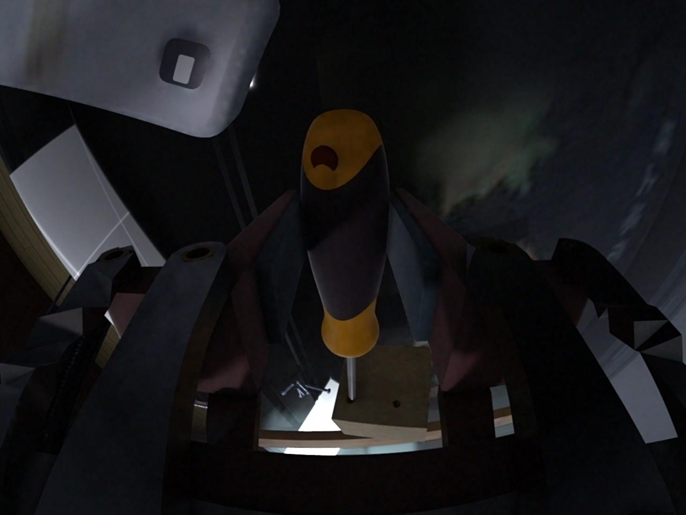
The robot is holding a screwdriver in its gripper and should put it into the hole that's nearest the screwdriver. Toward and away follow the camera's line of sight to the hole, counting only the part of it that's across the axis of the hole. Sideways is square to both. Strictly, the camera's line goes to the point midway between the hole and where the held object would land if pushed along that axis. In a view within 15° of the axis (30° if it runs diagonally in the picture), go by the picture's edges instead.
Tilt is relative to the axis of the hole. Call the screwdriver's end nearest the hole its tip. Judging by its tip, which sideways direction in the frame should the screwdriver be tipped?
Right
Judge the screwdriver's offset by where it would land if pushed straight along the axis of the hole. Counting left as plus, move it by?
1.8 mm
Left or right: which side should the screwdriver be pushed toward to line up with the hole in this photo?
left
